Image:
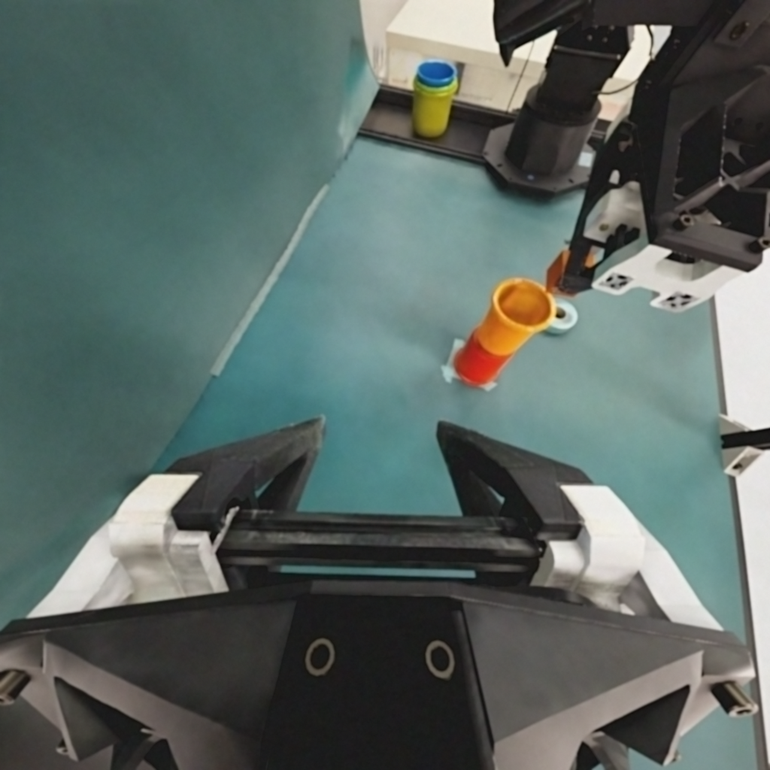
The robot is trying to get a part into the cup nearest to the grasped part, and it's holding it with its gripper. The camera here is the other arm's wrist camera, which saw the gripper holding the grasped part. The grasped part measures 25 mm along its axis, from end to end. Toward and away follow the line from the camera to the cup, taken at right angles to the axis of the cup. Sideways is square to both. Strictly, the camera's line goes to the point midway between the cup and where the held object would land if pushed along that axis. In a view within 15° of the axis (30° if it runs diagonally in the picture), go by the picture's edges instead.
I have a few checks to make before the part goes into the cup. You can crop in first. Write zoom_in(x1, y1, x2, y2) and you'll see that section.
zoom_in(450, 170, 630, 350)
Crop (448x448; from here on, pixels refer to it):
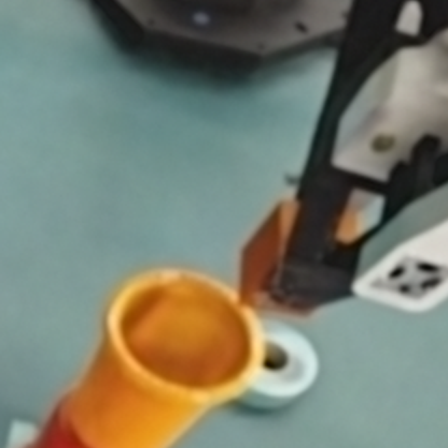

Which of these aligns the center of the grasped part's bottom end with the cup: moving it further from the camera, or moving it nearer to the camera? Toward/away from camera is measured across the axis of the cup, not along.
Nearer

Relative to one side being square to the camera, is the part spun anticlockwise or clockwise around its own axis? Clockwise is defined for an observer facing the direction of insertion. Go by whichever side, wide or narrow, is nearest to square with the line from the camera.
Anticlockwise

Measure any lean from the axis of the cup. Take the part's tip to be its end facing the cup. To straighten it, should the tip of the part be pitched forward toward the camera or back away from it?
The tip should be pitched forward toward the camera.
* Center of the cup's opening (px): (184,330)
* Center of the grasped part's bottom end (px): (273,284)
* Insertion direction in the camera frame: [-0.02, 0.36, 0.93]
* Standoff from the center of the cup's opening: 21.4 mm
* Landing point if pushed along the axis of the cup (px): (239,323)
